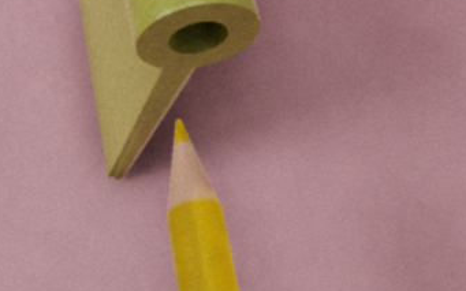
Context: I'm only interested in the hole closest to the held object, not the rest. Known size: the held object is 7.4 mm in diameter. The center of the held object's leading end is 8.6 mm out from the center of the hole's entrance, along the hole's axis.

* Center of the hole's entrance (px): (198, 38)
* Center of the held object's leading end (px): (178, 120)
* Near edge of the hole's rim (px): (195, 22)
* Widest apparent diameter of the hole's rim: 61 px
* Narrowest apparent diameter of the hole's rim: 29 px
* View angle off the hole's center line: 61.4 degrees
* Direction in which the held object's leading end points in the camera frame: [-0.18, -0.82, 0.54]
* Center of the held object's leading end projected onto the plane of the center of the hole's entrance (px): (166, 65)
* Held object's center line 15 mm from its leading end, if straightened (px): (200, 225)
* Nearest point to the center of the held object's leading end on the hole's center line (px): (211, 93)
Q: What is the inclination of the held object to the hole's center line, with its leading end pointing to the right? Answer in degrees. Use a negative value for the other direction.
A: 1.7
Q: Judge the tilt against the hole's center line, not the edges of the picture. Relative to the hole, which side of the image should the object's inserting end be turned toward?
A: Left
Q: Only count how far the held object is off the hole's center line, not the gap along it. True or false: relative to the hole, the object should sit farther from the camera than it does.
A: False
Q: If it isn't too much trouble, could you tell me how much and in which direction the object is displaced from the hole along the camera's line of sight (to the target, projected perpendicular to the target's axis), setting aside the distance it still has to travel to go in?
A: 5.9 mm away from the camera
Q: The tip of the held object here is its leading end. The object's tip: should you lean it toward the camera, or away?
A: toward
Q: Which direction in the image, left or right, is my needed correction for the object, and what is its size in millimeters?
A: Right, 5.1 mm
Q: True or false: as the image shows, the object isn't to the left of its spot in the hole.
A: False
